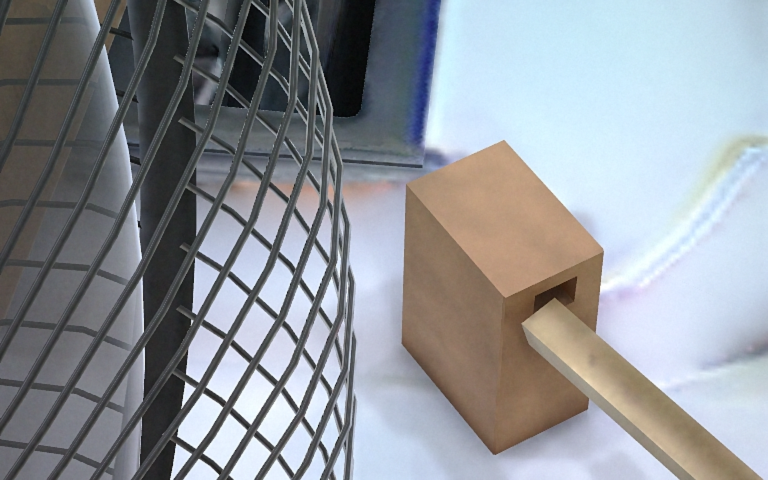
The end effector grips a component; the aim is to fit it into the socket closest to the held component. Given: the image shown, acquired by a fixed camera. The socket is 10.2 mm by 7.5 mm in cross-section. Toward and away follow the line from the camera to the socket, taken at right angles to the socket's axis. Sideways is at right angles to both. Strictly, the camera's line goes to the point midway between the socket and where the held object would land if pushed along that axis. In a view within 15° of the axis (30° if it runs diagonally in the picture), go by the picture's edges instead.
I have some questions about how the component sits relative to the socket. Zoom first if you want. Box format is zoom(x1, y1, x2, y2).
zoom(420, 230, 630, 440)
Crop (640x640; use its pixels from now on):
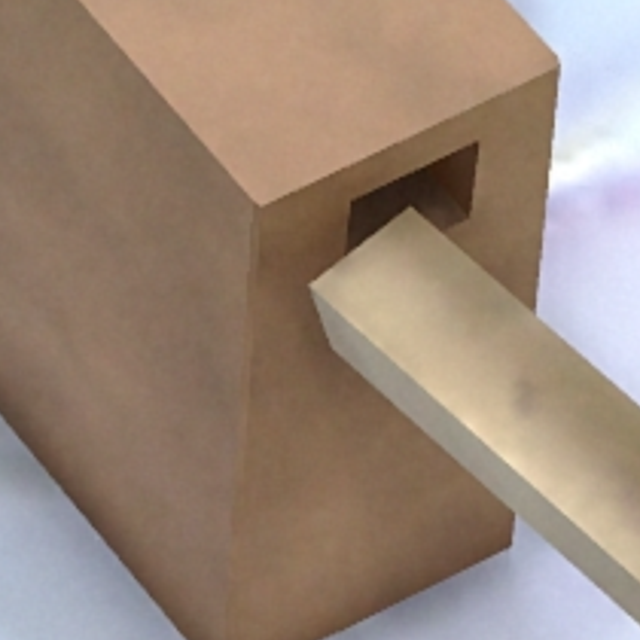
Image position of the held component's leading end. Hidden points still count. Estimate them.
(369, 275)
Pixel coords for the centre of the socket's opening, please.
(410, 209)
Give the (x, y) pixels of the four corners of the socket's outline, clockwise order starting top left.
(347, 202), (480, 139), (472, 216), (341, 279)
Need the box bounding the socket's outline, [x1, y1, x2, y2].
[341, 139, 480, 279]
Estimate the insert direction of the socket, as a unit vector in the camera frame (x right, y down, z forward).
[-0.53, -0.63, 0.57]
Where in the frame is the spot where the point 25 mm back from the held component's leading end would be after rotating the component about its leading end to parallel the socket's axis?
(595, 534)
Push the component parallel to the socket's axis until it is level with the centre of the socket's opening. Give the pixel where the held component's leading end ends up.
(341, 243)
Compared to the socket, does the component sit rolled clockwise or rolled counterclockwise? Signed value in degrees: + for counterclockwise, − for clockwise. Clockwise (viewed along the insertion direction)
15
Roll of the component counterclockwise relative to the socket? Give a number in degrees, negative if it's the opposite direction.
15
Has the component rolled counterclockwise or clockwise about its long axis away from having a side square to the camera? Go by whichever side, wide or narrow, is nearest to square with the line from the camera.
Clockwise
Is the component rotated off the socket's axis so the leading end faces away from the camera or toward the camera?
Away
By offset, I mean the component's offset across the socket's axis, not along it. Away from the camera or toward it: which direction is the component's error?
Toward the camera.
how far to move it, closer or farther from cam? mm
farther, 2 mm
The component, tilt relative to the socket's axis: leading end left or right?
Left
